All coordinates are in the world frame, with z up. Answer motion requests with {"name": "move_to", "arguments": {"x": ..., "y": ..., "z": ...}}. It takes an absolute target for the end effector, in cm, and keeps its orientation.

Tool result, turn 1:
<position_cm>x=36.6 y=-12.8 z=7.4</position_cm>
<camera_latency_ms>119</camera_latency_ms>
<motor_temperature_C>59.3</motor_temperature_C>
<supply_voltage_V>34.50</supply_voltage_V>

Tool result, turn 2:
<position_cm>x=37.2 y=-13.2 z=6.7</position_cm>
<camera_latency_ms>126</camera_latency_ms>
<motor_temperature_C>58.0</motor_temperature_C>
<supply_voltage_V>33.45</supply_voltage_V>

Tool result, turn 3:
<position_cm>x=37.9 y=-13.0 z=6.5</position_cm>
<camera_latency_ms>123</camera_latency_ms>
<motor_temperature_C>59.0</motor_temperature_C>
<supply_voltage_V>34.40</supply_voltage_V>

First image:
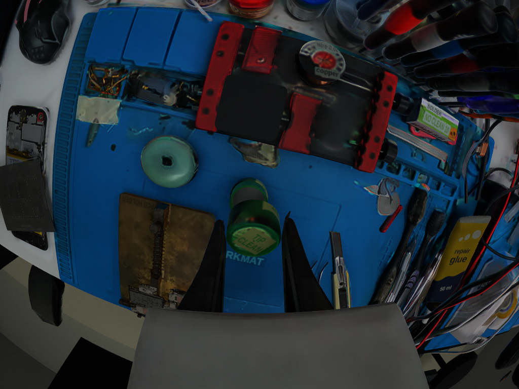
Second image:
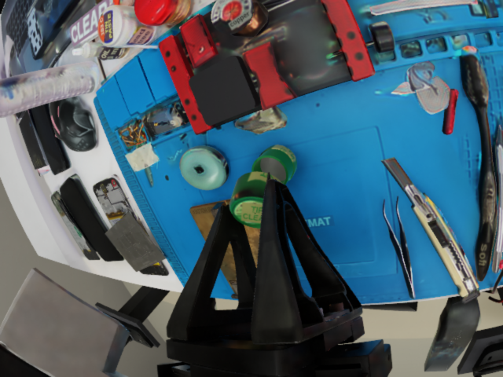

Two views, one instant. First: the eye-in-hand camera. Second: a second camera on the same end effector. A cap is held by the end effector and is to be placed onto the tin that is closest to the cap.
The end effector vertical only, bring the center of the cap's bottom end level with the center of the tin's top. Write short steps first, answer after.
Now at x=37.9 y=-13.0 z=6.5
Move by x=0.0 y=0.0 z=-2.7
x: 37.9 + 0.0 = 37.9
y: -13.0 + 0.0 = -13.0
z: 6.5 - 2.7 = 3.8
=> {"name": "move_to", "arguments": {"x": 37.9, "y": -13.0, "z": 3.8}}

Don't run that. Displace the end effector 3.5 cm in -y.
{"name": "move_to", "arguments": {"x": 37.9, "y": -16.5, "z": 6.5}}
